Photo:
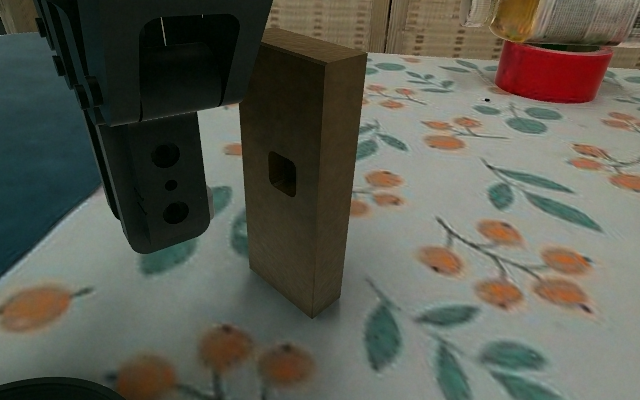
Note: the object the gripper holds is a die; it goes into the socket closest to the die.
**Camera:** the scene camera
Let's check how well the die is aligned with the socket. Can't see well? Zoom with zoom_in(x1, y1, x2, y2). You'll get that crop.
zoom_in(190, 110, 340, 260)
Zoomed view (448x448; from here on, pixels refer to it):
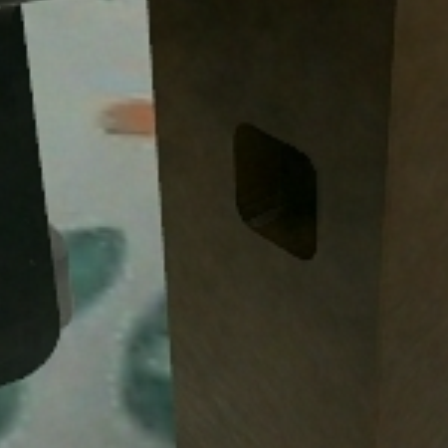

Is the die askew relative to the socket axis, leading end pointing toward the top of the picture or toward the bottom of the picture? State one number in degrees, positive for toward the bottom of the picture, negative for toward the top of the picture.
+6

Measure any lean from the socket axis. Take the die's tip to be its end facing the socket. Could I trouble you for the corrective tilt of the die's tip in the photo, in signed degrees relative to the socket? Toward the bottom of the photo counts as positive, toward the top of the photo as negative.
-6°

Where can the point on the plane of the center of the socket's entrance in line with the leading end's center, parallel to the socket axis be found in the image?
x=240, y=178

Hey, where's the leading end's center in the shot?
x=55, y=257

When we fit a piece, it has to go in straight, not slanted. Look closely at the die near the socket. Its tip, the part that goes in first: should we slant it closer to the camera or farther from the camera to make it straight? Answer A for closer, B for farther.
B

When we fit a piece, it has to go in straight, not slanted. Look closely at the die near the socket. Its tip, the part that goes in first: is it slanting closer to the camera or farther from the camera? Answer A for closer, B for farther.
A

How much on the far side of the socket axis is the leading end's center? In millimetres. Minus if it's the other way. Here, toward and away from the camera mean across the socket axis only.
+5.2

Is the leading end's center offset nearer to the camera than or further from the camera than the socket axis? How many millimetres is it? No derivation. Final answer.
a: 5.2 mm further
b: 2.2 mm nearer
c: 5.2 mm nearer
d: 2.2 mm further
a

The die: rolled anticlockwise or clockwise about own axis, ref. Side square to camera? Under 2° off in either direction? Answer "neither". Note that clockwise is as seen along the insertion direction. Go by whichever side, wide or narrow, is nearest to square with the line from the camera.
clockwise

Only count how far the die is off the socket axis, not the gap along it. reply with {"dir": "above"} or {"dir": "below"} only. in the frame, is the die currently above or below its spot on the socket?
{"dir": "above"}

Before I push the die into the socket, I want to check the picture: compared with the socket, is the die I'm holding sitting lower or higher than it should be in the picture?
higher

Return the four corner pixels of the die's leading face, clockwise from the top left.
x=27, y=186, x=73, y=235, x=84, y=329, x=40, y=277

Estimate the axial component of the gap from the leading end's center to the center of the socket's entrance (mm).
25.3 mm

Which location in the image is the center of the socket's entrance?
x=274, y=192

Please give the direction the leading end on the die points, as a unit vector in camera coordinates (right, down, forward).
[0.80, -0.30, 0.51]

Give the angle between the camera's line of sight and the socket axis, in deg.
55°
